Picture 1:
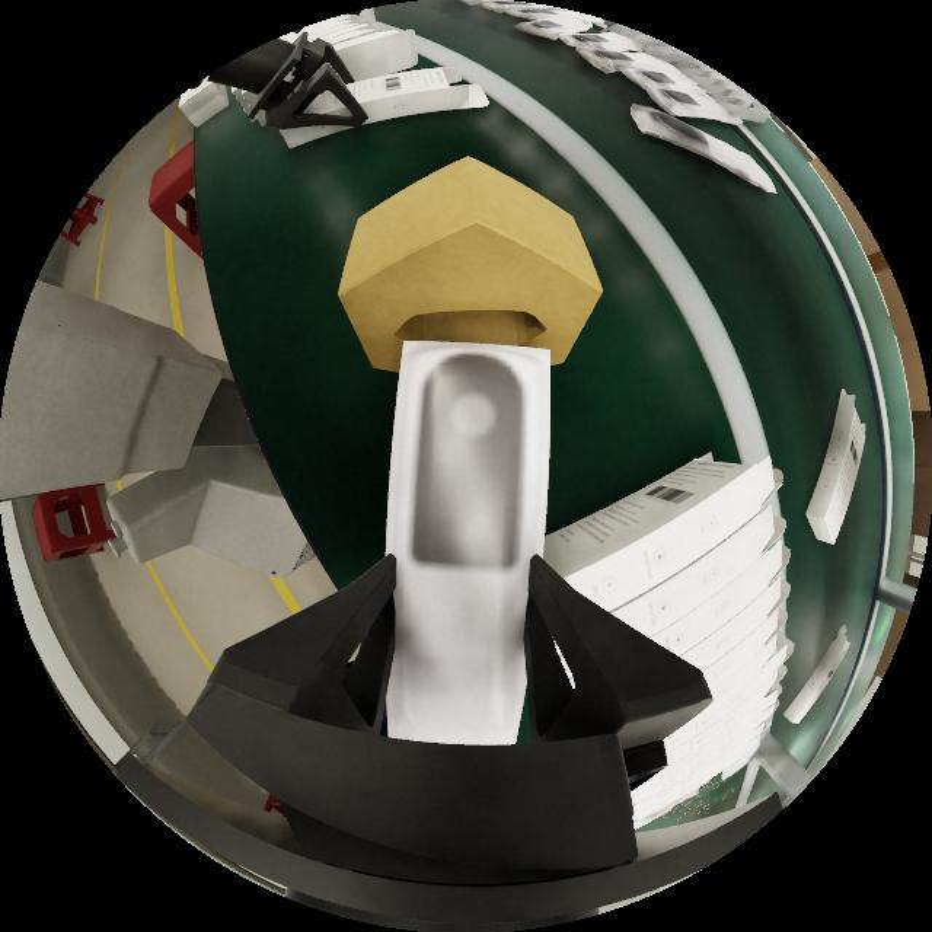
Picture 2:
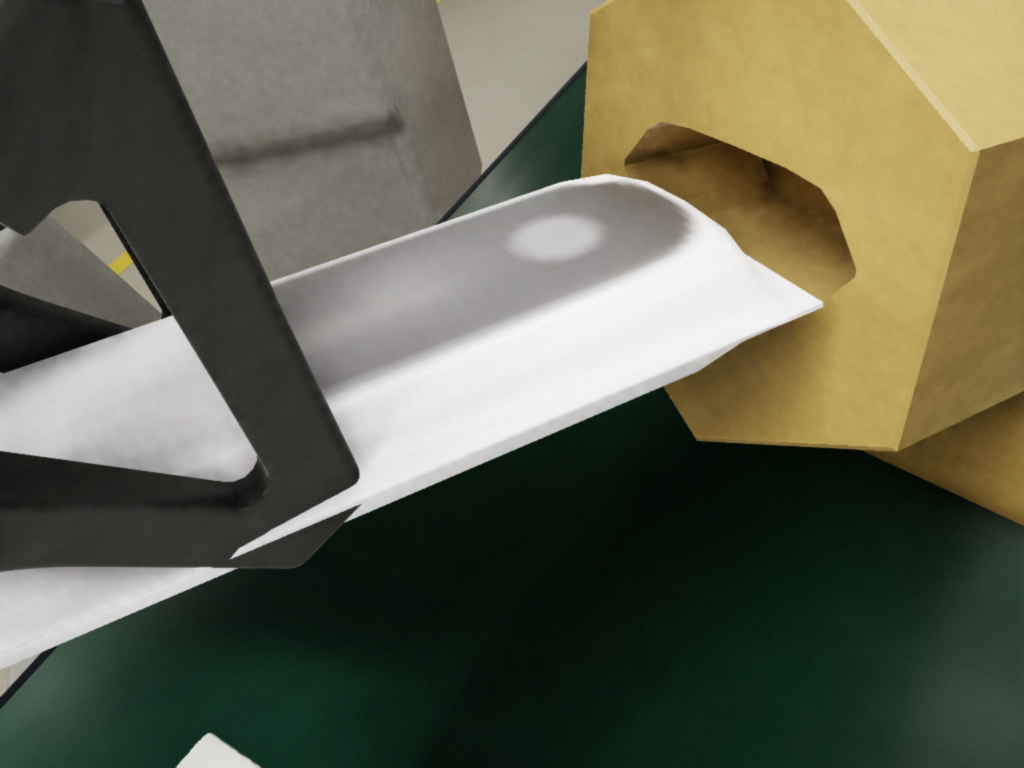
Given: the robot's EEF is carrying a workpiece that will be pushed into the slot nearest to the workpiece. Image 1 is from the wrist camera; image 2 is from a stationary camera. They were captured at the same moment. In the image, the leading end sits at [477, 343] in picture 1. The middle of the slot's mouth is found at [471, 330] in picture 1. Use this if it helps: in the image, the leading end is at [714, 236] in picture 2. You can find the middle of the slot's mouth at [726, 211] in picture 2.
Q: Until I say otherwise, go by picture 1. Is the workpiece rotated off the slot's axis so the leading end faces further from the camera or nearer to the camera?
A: nearer

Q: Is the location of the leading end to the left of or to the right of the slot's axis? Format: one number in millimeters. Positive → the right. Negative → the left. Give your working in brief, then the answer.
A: Leading end at [477, 343], slot at [471, 330]
Gap along the axis ≈ 4.3 mm
Pushed straight in, it lands at [476, 334]
Its miss has a component of 5.0 px to the right
Scale that way ≈ 2.73 px/mm
Offset = 5.0 / 2.73 = 1.8 mm
=> 1.8

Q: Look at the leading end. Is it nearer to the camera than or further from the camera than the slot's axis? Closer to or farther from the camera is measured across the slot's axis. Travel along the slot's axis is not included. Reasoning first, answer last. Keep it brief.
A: Picture 1: leading end at [477, 343], slot at [471, 330]
Picture 2: leading end at [714, 236], slot at [726, 211]
Let g be the gap along the axis, d the offset away from picture 1's camera, and s the offset to the right in picture 1
s ≈ 1.8 mm
In picture 1 it looks 5.2 mm out along the axis: 0.81 g + 0.59 d - 0.01 s = 5.2
In picture 2 it looks 3.4 mm across the axis (down is positive): 0.89 d + 0.46 s = 3.4
Solving: g = 4.3 mm, d = 2.9 mm
=> further

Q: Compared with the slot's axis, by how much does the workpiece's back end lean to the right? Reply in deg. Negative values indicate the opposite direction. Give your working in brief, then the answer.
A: Leading end at [477, 343]
50 mm back along its center line: [468, 481]
If it were straight, that would be at [485, 480]
The difference has a component of 17.3 px to the left
At about 3.08 px/mm, that's 17.3 / 3.08 = 5.6 mm
Its back end leans asin(5.6 / 50) = 6° that way, so its leading end points to the right
=> -6
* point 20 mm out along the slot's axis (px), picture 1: [474, 377]
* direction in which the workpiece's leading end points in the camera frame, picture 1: [0.06, -1.00, 0.07]
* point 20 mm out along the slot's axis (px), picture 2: [635, 238]
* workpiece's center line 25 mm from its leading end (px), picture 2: [586, 285]
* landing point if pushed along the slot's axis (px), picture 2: [733, 231]

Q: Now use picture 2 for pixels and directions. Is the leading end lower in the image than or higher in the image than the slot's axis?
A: lower

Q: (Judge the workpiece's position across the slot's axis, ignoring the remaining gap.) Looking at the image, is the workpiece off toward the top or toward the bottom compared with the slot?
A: It's off toward the bottom of the image.
